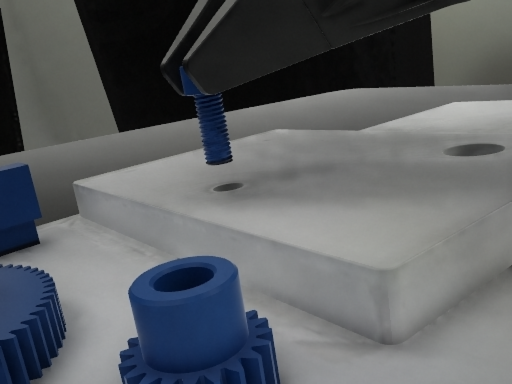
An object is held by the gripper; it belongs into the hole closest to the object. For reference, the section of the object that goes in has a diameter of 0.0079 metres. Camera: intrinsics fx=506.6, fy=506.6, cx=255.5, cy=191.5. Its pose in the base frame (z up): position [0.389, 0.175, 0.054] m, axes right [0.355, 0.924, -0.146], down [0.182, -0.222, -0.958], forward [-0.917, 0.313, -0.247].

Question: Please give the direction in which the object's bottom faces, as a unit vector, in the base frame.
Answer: [0.00, 0.01, -1.00]

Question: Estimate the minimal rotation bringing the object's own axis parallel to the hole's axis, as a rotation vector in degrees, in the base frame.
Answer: [-1, 0, 0]

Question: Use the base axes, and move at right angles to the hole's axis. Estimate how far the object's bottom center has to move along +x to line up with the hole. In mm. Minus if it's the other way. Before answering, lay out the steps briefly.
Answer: Move right ≈ 1.3 mm, along [0.27, 0.96, 0.00]
Move to the far side ≈ 2.6 mm, along [-0.96, 0.27, 0.00]
x: 1.3 × 0.27 + 2.6 × -0.96 = -2.1 mm
Answer: -2.1

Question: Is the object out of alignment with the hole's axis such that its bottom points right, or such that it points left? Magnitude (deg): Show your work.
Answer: Bottom at (219, 162)
10 mm back along its center line: (213, 127)
If it were straight, that would be at (213, 127)
The difference has a component of 0.4 px left
At about 3.57 px/mm, that's 0.4 / 3.57 = 0.1 mm
Its tail end leans asin(0.1 / 10) = 1° that way, so its bottom points right
Answer: Right, 1°

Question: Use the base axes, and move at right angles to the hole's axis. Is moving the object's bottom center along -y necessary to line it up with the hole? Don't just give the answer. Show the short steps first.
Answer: Move right ≈ 1.3 mm, along [0.27, 0.96, 0.00]
Move to the far side ≈ 2.6 mm, along [-0.96, 0.27, 0.00]
y: 1.3 × 0.96 + 2.6 × 0.27 = 2.0 mm
Answer: No
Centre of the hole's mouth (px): (228, 186)
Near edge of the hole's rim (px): (229, 190)
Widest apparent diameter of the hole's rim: 31 px
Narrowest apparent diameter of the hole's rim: 7 px
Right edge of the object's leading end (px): (233, 160)
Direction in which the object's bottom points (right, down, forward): [0.16, 0.96, 0.25]
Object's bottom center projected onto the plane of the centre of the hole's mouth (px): (224, 189)
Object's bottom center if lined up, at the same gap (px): (223, 160)
